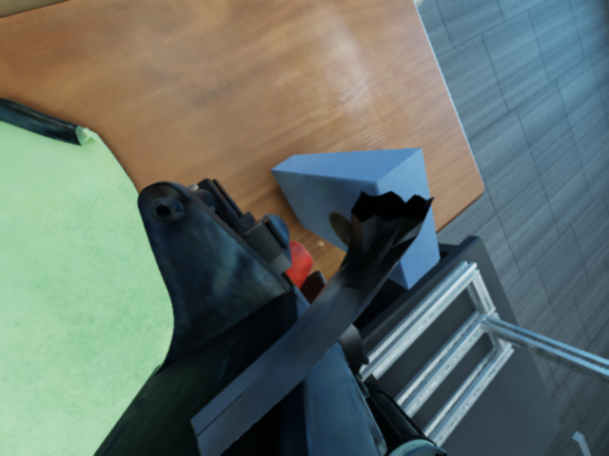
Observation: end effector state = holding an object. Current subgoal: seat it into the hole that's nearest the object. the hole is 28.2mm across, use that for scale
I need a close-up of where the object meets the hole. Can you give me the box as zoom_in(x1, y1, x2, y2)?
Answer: zoom_in(260, 160, 380, 280)
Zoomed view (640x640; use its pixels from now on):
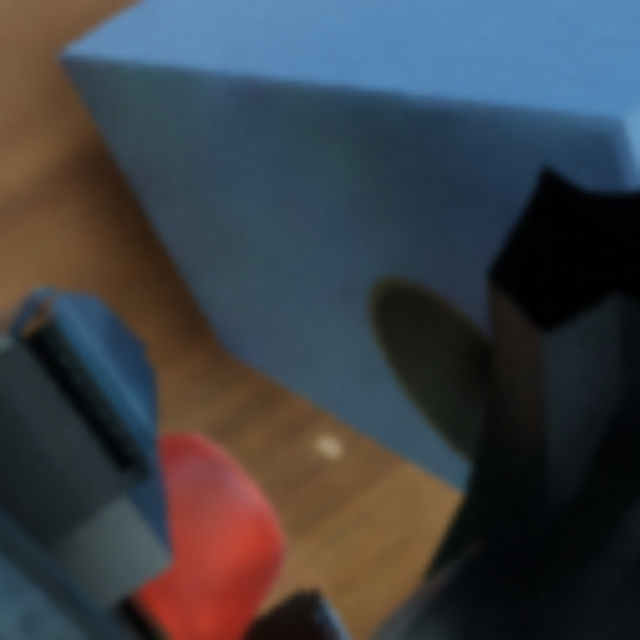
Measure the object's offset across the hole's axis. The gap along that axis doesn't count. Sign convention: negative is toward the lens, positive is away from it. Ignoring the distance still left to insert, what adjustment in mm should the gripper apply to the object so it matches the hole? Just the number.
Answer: 7
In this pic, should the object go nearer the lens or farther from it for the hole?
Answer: Farther
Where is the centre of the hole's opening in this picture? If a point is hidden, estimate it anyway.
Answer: [461, 392]
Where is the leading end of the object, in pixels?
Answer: [247, 483]
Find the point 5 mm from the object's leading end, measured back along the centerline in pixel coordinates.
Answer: [208, 514]
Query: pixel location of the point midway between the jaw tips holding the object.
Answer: [145, 529]
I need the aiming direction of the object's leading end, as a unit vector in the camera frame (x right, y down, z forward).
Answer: [0.77, -0.59, 0.24]
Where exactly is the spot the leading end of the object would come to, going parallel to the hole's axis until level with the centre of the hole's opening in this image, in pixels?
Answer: [442, 332]
